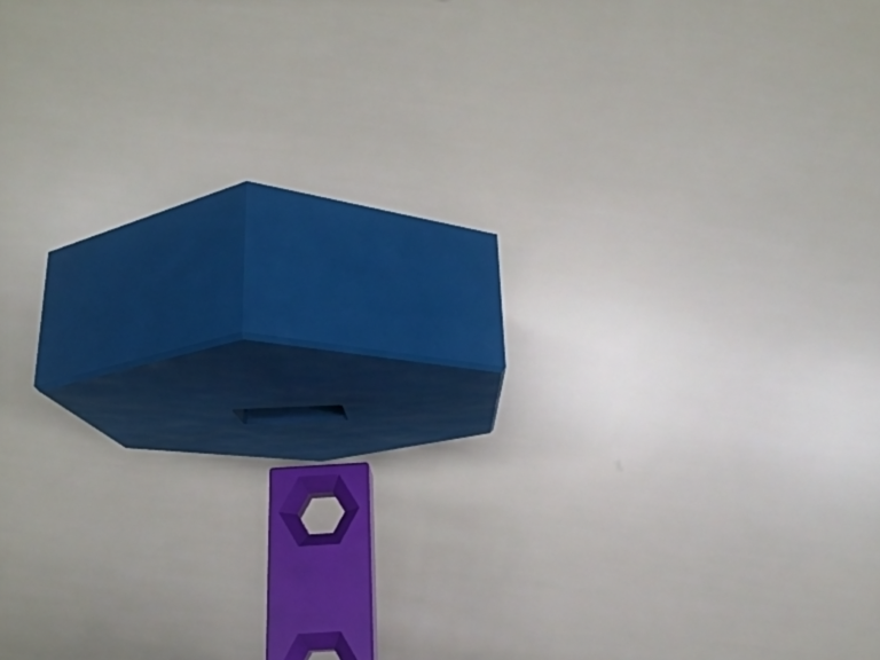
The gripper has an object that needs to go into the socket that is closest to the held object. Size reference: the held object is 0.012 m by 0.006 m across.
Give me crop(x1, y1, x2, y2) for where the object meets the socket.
crop(90, 270, 480, 660)
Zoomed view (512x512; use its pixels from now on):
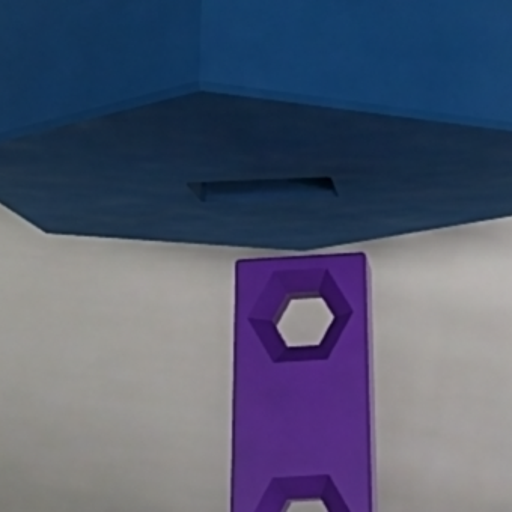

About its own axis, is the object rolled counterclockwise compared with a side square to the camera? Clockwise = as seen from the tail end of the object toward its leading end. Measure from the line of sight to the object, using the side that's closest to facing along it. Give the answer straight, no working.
Yes

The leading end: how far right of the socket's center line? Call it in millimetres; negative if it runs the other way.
3.9

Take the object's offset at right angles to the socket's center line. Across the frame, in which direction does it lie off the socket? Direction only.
right

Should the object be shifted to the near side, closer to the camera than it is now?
No

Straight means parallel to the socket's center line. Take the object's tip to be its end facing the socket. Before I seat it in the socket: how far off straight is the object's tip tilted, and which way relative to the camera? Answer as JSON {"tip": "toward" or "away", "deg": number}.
{"tip": "away", "deg": 4}

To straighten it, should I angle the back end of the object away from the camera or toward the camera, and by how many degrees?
Away from the camera, 4 degrees

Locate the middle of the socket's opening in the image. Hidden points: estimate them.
[264, 189]

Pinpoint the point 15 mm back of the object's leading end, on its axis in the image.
[305, 428]

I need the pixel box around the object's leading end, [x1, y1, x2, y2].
[234, 250, 371, 275]

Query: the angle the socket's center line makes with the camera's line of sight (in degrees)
76

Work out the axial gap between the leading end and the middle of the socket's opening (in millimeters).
8.8

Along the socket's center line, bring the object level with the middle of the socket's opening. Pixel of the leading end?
[304, 172]
